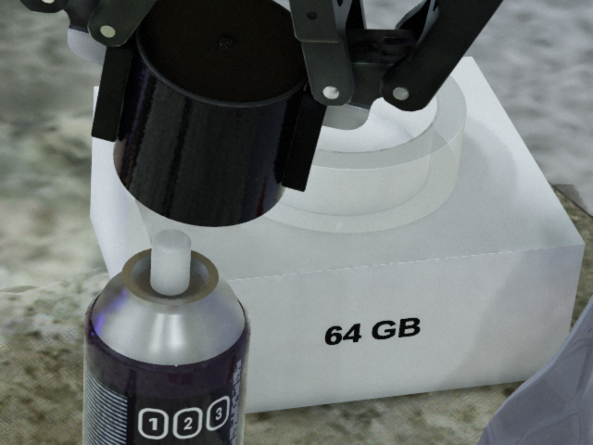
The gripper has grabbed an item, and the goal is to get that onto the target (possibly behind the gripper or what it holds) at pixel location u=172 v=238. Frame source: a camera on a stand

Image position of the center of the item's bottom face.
(201, 163)
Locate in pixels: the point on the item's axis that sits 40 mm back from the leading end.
(222, 62)
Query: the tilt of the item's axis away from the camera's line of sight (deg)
47°
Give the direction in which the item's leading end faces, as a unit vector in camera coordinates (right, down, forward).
[-0.18, 0.69, 0.70]
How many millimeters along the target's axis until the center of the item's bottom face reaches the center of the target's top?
33.1 mm
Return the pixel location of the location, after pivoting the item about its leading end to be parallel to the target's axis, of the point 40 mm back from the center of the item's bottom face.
(208, 47)
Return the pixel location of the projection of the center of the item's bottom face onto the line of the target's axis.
(177, 148)
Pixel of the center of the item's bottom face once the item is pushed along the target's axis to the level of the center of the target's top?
(195, 253)
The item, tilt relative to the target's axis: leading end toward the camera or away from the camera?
Away
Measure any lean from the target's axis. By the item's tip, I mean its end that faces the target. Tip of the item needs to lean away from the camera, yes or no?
No
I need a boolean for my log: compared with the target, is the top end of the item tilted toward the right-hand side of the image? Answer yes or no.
yes
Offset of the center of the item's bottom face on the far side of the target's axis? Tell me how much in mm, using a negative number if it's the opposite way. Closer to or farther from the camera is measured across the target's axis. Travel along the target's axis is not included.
-7.1
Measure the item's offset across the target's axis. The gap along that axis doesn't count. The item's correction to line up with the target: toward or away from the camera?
Away
